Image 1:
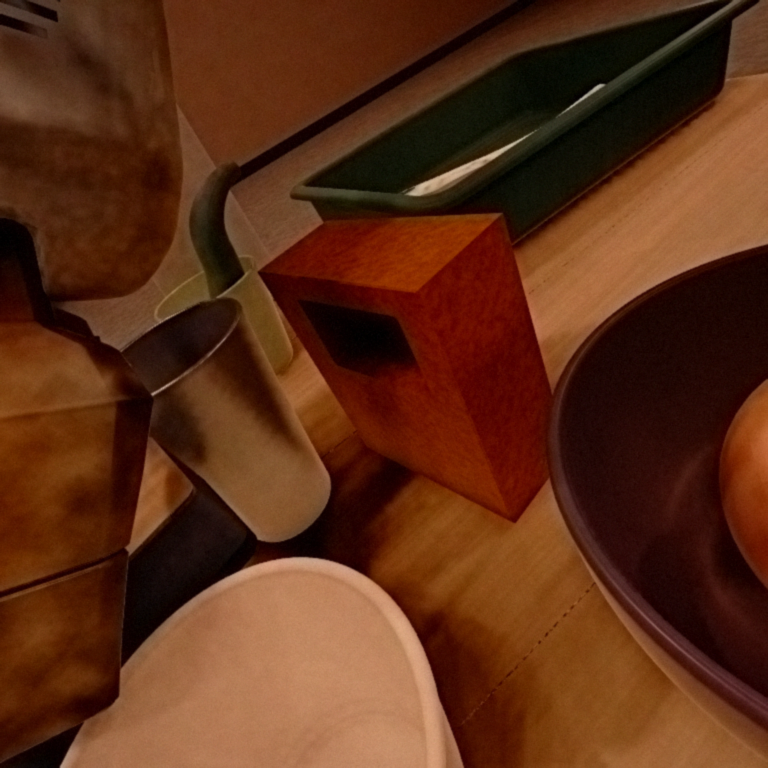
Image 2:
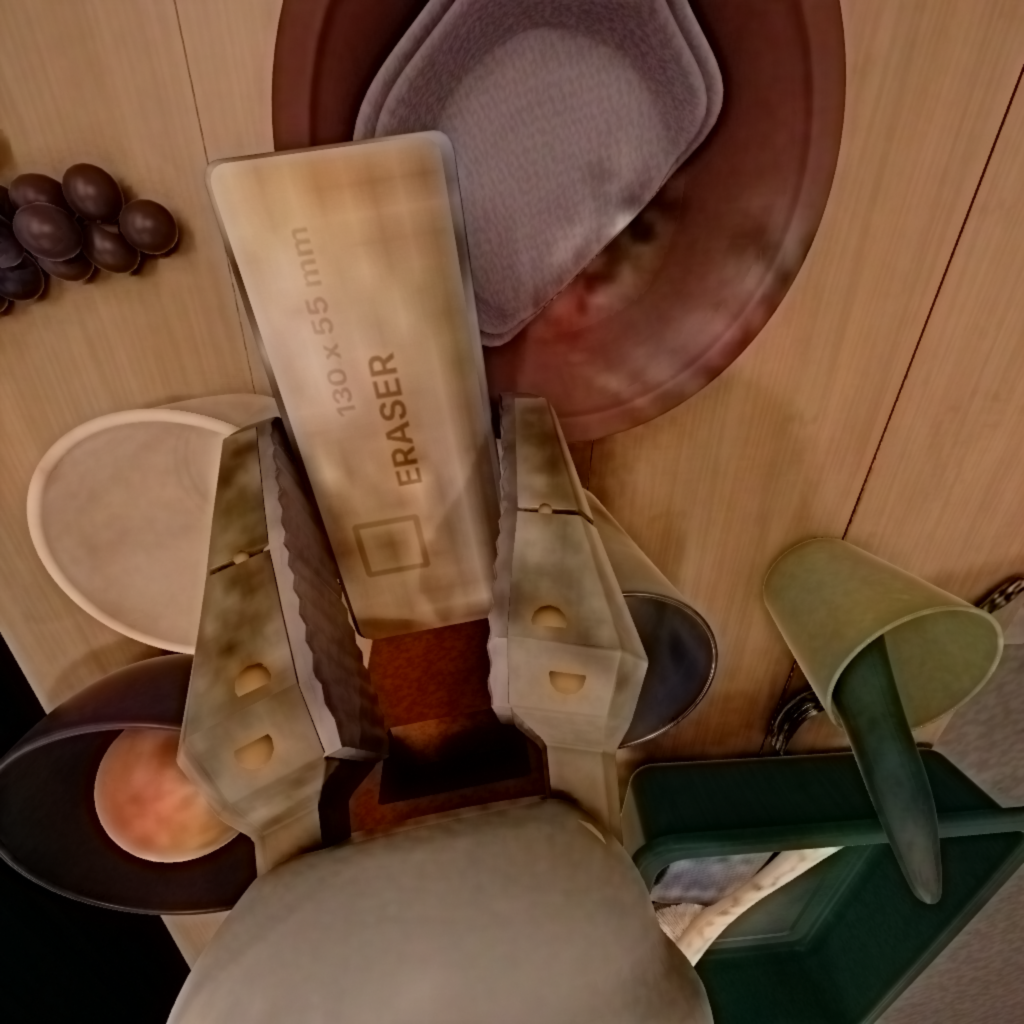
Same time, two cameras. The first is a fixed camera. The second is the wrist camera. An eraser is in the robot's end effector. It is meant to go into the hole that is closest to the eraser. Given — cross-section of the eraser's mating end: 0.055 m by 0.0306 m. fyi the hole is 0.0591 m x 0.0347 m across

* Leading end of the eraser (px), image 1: (201, 483)
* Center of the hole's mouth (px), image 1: (360, 345)
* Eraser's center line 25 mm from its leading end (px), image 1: (142, 543)
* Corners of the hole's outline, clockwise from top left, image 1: (296, 298), (396, 316), (434, 398), (336, 365)
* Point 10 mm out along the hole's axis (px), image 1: (341, 362)
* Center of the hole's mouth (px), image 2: (454, 750)
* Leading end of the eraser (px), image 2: (443, 601)
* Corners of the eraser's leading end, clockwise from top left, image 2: (373, 592), (512, 566), (523, 611), (361, 642)
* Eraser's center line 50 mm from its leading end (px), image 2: (411, 467)
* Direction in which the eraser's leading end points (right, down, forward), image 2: [0.14, 0.91, 0.40]
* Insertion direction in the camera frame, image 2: [0.15, 0.87, 0.48]
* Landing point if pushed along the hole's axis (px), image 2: (479, 735)
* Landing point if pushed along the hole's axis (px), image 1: (348, 349)

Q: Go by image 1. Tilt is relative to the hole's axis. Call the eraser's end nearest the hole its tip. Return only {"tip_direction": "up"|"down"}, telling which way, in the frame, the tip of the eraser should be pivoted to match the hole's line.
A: {"tip_direction": "down"}

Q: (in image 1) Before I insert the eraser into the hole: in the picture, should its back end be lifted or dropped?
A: Lifted

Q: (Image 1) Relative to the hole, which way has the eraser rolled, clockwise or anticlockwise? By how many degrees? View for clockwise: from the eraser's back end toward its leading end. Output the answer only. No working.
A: Anticlockwise, 1.3°

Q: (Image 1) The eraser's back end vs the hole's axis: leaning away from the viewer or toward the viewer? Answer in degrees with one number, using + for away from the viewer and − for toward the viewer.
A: 3.3

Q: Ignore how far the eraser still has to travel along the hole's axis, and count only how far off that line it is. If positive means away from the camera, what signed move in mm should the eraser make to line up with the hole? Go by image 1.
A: -12 mm

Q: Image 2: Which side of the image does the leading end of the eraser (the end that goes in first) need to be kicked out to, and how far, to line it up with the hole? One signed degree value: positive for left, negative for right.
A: -1.7°

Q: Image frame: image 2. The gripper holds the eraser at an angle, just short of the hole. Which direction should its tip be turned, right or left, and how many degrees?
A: Right, 1.7 degrees
